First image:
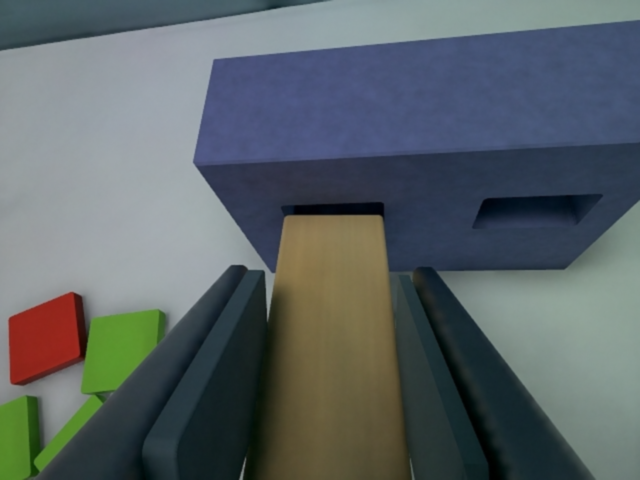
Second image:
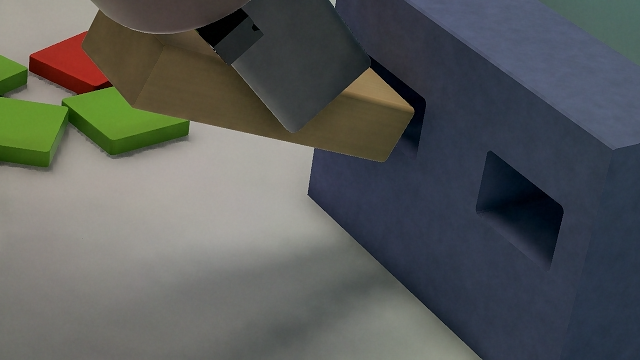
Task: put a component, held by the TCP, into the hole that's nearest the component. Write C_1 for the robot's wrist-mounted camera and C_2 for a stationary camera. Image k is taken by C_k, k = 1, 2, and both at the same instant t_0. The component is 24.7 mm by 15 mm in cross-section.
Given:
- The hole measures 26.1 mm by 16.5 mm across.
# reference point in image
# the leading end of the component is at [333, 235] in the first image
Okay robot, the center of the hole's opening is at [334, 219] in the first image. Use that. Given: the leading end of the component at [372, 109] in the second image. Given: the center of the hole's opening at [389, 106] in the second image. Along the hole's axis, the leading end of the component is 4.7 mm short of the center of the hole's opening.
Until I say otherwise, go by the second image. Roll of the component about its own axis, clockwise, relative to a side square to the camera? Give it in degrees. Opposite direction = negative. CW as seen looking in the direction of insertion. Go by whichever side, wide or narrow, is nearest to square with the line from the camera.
22

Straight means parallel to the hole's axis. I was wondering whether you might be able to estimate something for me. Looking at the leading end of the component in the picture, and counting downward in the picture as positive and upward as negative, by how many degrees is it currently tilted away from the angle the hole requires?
+17°

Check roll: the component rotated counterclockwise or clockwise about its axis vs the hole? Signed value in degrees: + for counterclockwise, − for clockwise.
-5

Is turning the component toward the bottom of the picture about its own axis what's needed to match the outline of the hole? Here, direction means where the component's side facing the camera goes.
no

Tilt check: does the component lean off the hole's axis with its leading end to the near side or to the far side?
far side

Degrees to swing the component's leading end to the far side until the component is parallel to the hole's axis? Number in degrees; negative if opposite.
-15

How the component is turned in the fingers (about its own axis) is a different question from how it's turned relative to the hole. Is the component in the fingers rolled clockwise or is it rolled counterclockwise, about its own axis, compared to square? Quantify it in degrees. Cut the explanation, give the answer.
0°
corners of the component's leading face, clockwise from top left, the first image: [284, 213], [383, 212], [379, 255], [289, 255]
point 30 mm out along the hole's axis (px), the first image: [331, 332]
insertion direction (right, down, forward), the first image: [0.04, -0.91, 0.42]
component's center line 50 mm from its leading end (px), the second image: [213, 69]
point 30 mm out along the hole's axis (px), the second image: [280, 126]
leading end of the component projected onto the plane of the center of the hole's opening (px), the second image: [388, 106]
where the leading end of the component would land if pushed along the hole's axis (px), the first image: [334, 219]
